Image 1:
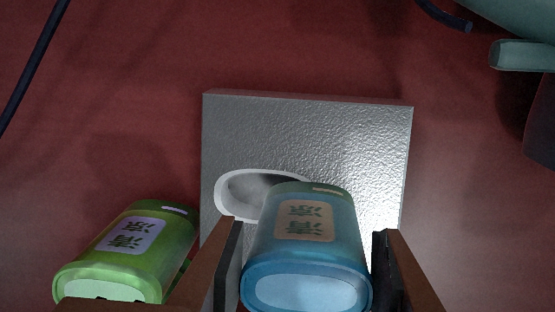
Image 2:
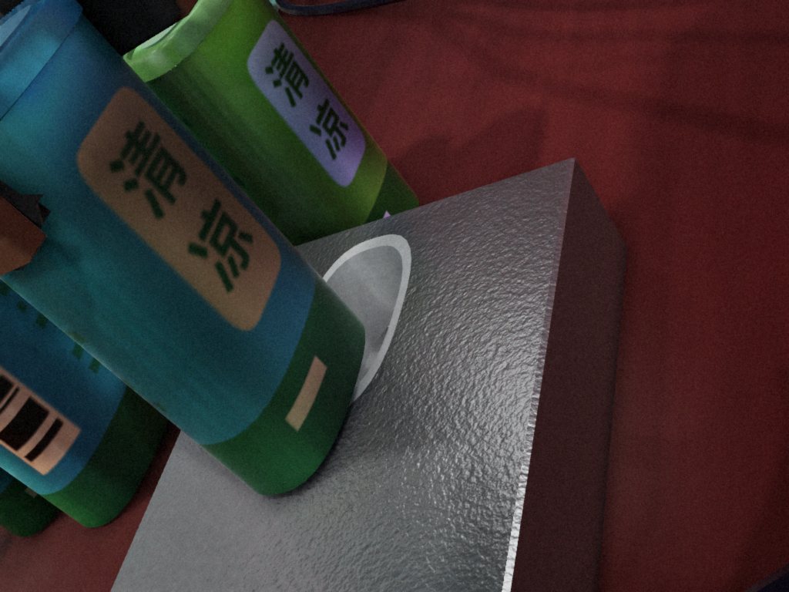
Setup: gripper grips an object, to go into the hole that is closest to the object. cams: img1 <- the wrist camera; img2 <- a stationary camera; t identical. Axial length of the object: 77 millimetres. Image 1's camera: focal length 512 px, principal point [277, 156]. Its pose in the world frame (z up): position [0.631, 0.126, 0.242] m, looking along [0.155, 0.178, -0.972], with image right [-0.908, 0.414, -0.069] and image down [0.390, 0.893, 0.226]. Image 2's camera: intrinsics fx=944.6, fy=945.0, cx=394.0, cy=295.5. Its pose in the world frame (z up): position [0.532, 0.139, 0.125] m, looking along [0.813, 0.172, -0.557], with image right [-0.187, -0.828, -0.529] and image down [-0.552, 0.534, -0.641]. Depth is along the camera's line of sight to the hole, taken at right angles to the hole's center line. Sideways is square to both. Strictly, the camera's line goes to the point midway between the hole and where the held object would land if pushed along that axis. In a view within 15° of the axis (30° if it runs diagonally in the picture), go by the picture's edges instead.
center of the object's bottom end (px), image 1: [309, 204]
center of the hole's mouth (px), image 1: [265, 197]
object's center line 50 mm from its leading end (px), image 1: [307, 253]
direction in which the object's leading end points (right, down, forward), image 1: [0.07, -0.25, 0.97]
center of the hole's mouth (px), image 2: [346, 322]
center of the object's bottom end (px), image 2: [308, 399]
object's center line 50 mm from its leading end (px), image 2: [109, 207]
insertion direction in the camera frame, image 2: [0.53, 0.64, 0.56]
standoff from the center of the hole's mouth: 1.7 mm
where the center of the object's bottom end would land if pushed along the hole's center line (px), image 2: [313, 405]
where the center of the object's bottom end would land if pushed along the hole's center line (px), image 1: [309, 203]

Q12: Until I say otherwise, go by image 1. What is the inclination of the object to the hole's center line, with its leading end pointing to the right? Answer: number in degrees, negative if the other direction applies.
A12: 0

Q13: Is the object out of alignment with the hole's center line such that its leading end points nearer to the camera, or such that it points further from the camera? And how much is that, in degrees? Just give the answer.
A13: nearer, 1°

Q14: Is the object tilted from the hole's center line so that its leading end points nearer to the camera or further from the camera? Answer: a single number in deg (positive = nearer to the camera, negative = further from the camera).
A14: 1

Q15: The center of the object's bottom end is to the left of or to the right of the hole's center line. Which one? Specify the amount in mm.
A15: right, 19.5 mm

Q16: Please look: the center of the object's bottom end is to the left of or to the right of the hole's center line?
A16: right
